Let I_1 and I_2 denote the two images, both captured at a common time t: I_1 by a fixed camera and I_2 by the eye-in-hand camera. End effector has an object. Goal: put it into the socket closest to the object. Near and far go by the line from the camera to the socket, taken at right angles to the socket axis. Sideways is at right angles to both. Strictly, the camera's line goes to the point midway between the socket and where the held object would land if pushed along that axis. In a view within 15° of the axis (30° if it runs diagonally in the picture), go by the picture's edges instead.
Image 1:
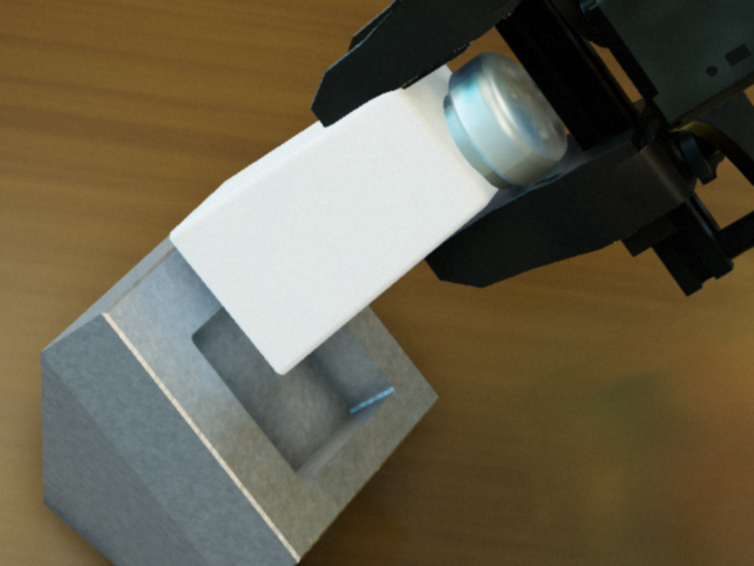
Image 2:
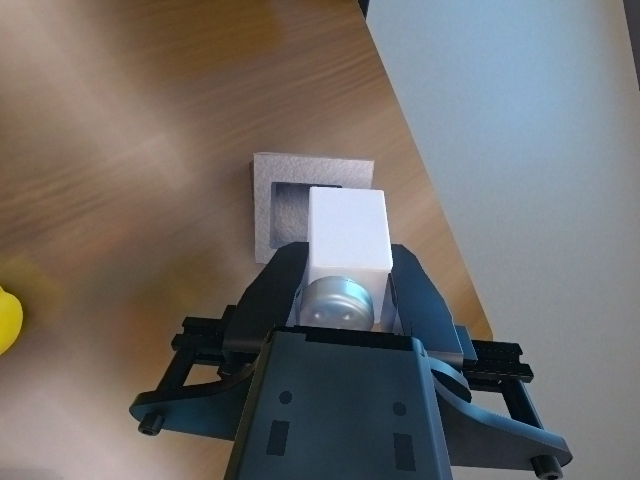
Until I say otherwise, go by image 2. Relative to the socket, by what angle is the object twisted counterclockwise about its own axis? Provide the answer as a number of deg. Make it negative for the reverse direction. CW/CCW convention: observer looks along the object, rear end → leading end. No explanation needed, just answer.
0
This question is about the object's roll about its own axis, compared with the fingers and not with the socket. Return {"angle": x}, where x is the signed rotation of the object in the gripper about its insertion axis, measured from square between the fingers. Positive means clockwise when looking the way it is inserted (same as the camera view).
{"angle": 2}
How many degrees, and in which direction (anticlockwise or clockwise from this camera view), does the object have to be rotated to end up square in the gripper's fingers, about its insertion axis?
2°, anticlockwise
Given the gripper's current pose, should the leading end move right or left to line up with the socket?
Left
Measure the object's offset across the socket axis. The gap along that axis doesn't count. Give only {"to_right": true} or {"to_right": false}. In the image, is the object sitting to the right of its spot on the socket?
{"to_right": true}
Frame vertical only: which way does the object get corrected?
Toward the bottom
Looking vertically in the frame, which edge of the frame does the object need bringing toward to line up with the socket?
The bottom edge
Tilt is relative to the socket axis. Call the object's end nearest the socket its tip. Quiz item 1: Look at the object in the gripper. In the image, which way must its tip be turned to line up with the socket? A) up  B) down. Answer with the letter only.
B
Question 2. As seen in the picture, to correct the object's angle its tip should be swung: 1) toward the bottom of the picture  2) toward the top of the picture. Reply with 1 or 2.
1
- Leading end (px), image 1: (250,278)
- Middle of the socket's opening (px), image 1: (295,364)
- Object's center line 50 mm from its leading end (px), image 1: (443,139)
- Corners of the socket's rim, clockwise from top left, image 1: (189,338), (284,245), (395,389), (307,488)
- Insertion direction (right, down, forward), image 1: [-0.65, 0.38, 0.67]
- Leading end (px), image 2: (342,218)
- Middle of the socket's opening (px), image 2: (304,218)
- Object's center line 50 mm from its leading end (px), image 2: (344,289)
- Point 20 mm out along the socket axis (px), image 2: (300,228)
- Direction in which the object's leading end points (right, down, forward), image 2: [0.05, -0.58, 0.81]
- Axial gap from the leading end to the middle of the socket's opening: 7.7 mm
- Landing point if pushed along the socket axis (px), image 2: (342,215)
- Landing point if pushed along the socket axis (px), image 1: (226,293)
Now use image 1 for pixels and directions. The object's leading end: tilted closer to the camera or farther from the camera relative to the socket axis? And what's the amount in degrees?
Closer, 17 degrees
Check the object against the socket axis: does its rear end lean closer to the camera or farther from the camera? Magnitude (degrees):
Farther, 17 degrees
